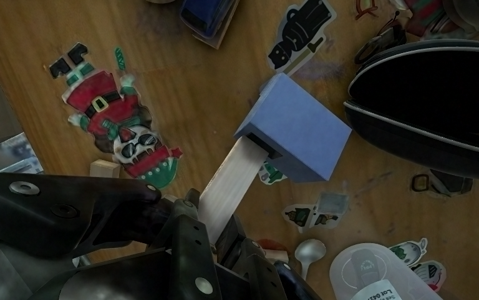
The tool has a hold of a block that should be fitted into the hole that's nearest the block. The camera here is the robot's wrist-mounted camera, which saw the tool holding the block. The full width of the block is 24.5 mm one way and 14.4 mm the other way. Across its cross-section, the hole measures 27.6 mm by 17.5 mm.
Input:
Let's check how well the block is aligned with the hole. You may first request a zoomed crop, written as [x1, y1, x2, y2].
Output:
[180, 60, 320, 200]
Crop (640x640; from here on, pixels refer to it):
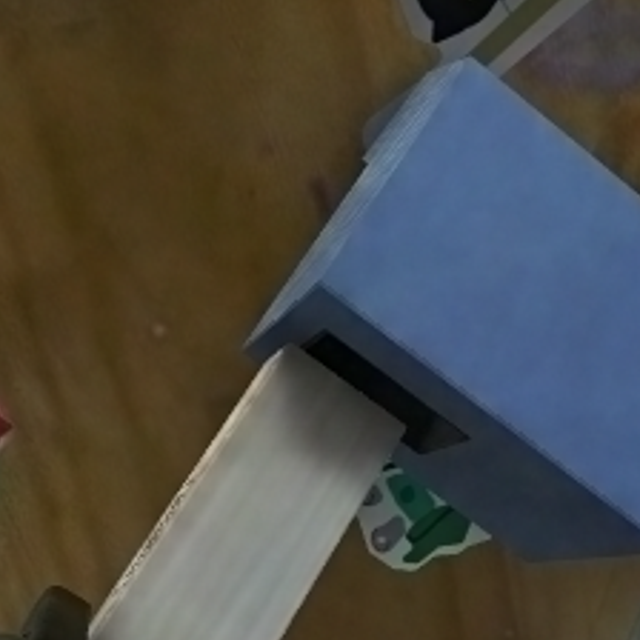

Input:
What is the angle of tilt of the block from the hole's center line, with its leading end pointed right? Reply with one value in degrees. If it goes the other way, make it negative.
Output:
0

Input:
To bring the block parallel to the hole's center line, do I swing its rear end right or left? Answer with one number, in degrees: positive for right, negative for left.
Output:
0

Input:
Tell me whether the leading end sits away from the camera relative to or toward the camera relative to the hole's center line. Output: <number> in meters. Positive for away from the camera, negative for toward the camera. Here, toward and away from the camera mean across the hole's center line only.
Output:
+0.0047

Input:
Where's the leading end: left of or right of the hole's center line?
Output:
left

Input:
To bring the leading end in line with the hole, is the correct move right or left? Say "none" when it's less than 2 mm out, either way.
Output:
right

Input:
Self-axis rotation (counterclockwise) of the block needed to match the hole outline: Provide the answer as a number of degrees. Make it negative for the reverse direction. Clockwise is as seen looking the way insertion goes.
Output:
-1

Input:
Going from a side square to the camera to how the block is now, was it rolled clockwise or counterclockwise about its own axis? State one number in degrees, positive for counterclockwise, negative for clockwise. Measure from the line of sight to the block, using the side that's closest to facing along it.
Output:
-10
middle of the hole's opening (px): (375, 396)
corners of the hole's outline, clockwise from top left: (292, 359), (328, 333), (465, 435), (416, 451)
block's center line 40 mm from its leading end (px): (209, 591)
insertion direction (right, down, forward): [0.52, -0.79, 0.32]
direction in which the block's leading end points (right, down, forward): [0.52, -0.79, 0.31]
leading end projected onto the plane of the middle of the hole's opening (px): (339, 386)
